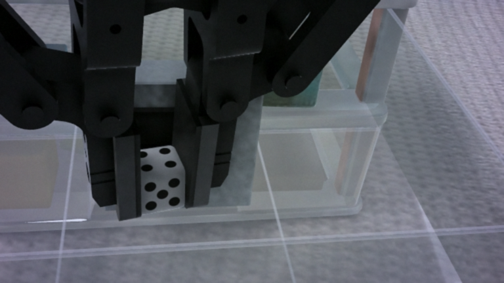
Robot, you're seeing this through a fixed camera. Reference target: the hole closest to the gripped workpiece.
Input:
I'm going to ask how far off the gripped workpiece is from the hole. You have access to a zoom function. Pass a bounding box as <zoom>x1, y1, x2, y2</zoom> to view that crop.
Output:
<zoom>70, 80, 210, 220</zoom>
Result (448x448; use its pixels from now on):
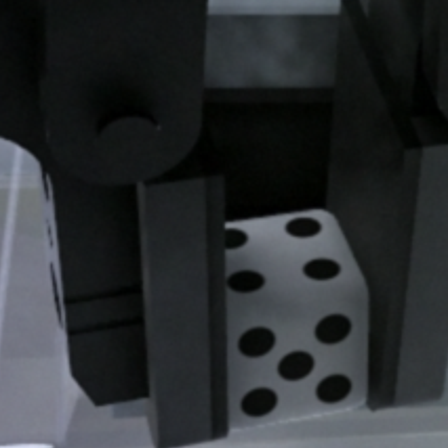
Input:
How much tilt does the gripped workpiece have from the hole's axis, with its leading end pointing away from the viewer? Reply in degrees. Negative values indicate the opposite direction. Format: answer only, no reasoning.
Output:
+4
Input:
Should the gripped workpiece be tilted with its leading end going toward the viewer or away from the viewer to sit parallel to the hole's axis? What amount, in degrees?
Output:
toward, 4 deg
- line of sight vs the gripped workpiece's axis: 37 deg
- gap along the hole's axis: 7.6 mm
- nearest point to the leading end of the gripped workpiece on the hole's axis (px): (255, 228)
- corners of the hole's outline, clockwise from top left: (148, 103), (355, 101), (351, 257), (157, 261)
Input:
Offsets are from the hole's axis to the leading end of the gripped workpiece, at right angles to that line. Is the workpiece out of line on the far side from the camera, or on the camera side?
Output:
On the far side from the camera, 5.9 mm.
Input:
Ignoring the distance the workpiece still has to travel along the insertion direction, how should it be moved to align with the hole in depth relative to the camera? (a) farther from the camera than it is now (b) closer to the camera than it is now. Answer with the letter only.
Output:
b
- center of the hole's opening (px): (254, 183)
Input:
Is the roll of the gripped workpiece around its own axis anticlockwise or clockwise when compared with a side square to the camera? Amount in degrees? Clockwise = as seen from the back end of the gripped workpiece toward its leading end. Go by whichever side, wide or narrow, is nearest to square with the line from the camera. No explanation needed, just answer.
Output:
clockwise, 15 deg
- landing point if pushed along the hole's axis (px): (258, 227)
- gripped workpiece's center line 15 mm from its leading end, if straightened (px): (262, 373)
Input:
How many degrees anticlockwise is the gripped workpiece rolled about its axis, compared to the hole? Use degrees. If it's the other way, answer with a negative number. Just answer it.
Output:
+1
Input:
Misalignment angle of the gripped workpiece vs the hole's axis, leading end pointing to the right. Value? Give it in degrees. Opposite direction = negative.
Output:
-12
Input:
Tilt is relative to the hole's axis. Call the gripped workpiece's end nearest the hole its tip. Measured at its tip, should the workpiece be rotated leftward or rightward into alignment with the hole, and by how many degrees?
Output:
Rightward, 12°
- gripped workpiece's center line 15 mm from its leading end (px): (294, 360)
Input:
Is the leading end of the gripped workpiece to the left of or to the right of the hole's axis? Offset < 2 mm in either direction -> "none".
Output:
none
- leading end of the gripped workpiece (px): (259, 273)
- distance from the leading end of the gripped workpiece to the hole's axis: 5.9 mm
